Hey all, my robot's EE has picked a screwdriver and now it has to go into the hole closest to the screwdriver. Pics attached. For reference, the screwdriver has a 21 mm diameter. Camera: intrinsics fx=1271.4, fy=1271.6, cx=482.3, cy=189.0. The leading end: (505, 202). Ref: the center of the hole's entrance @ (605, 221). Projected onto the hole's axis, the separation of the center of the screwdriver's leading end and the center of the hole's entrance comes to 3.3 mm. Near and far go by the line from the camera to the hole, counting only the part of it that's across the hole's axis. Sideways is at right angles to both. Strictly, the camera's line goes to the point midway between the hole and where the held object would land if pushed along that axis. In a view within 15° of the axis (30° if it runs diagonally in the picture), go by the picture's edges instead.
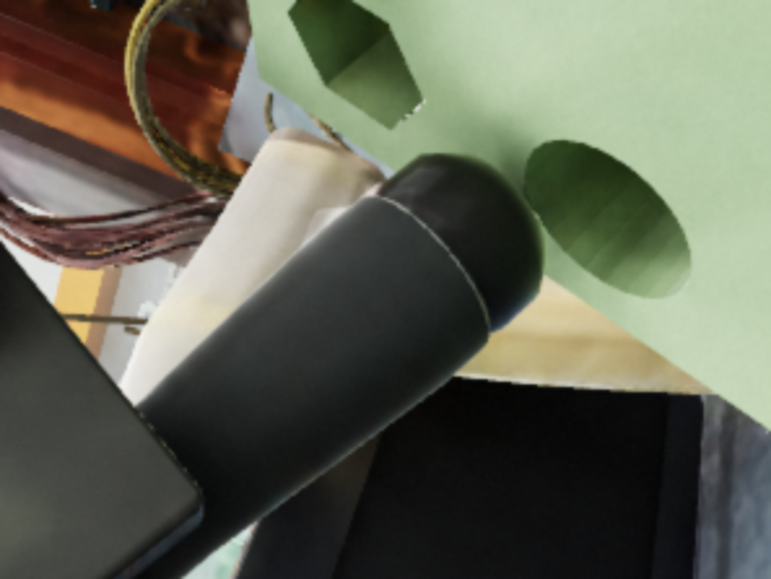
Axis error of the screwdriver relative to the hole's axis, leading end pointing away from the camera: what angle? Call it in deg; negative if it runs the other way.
-4

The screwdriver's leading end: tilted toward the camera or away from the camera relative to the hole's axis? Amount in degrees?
Toward, 4 degrees

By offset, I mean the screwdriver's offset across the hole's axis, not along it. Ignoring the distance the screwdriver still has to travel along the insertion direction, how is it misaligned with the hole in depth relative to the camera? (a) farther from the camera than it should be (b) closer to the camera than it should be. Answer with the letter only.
a

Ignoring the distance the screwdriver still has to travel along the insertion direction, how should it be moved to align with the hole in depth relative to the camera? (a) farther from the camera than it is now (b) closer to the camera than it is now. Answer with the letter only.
b

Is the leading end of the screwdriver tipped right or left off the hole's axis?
Right

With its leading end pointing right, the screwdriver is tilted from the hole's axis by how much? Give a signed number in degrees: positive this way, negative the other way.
+5

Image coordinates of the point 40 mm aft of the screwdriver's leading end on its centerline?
(228, 434)

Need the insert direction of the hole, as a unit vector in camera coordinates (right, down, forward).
[0.62, -0.61, 0.48]

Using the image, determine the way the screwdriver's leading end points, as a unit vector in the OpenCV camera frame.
[0.71, -0.58, 0.41]

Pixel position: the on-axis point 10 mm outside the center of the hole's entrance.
(550, 280)

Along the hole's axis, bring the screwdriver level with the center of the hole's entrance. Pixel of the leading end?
(523, 184)
